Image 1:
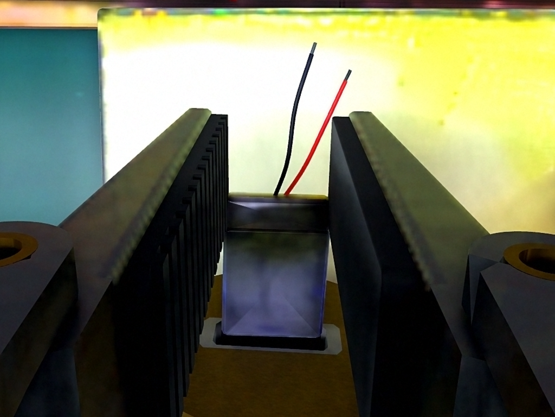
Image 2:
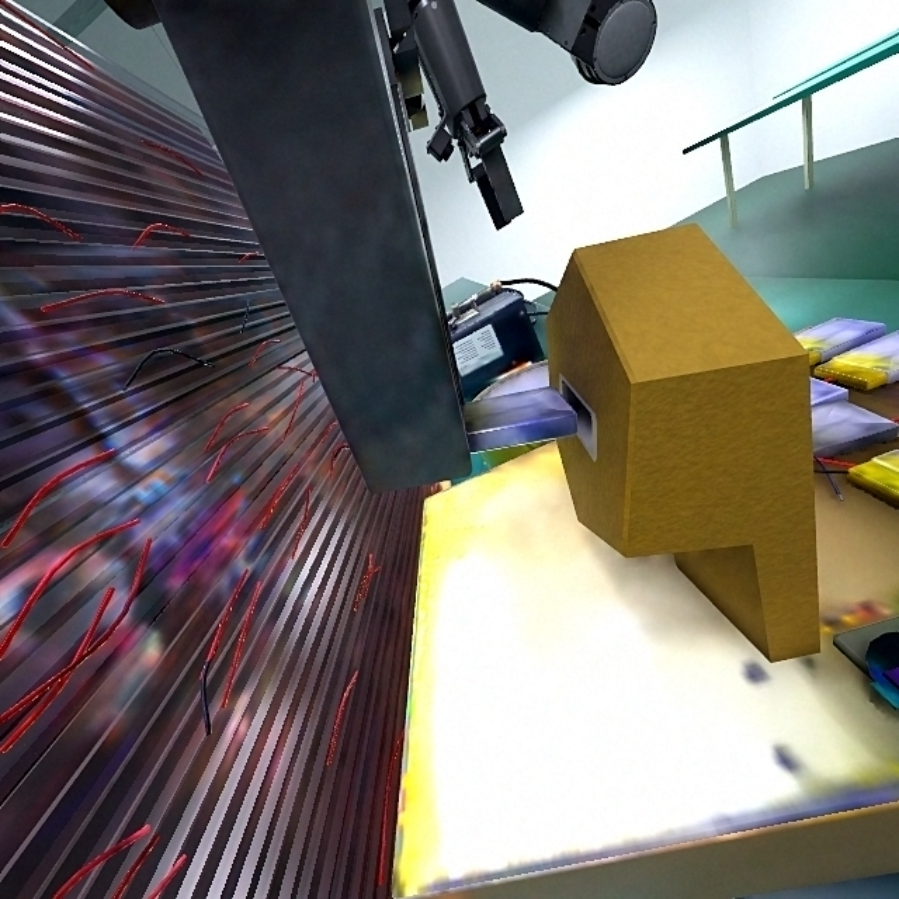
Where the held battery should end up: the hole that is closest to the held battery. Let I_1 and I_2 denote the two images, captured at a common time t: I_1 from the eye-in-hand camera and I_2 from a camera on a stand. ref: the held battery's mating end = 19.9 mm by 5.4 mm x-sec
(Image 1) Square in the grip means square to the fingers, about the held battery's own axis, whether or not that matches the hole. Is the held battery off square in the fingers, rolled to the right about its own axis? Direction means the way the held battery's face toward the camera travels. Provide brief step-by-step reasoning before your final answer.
Across its leading end, its midline runs from (222, 329) to (320, 332)
Square in the fingers, that would run from (222, 328) to (320, 333)
So it's rolled about 2° to the right
Final answer: Yes

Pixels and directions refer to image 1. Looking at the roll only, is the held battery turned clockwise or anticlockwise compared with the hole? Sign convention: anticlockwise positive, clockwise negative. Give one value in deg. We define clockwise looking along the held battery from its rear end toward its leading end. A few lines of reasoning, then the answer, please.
Across its leading end, its midline runs from (222, 329) to (320, 332)
Matched to the hole, that would run from (222, 328) to (320, 333)
So it's rolled about 2° anticlockwise
Final answer: 2

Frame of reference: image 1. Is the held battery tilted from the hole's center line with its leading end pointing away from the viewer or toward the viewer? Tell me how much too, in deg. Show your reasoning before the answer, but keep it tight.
Leading end at (271, 331)
50 mm back along its center line: (284, 81)
If it were straight, that would be at (285, 82)
The difference has a component of 1.4 px away from the viewer
At about 1.08 px/mm, that's 1.4 / 1.08 = 1.3 mm
Its rear end leans asin(1.3 / 50) = 1° that way, so its leading end points toward the viewer
Final answer: 1° toward

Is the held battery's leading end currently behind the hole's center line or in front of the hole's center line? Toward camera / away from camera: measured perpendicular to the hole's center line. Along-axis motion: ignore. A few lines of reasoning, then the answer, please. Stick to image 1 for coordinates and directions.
Image 1: leading end at (271, 331), hole at (270, 335)
Image 2: leading end at (566, 407), hole at (575, 412)
Let g be the gap along the axis, d the offset away from image 1's camera, and s the offset to the right in image 1
s ≈ 0.1 mm
In image 1 it looks 0.8 mm out along the axis: 0.83 g + 0.56 d = 0.8
In image 2 it looks -1.4 mm across the axis (down is positive): 0.9 d - 0.43 s = -1.4
Solving: g = 2.0 mm, d = -1.5 mm
Final answer: In front
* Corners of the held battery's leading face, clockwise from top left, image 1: (223, 322), (319, 325), (321, 340), (221, 337)
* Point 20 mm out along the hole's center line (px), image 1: (275, 247)
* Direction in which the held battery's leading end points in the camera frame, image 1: [-0.05, 0.93, 0.35]
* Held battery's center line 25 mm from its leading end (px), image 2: (457, 427)
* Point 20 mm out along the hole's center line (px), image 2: (487, 426)
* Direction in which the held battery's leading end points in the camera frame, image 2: [0.98, -0.18, -0.13]
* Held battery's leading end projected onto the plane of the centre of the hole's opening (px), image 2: (575, 406)
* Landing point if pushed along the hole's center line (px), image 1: (271, 339)

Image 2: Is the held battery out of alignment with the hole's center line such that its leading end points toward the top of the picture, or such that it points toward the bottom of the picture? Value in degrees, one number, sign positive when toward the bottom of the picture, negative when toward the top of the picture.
-1
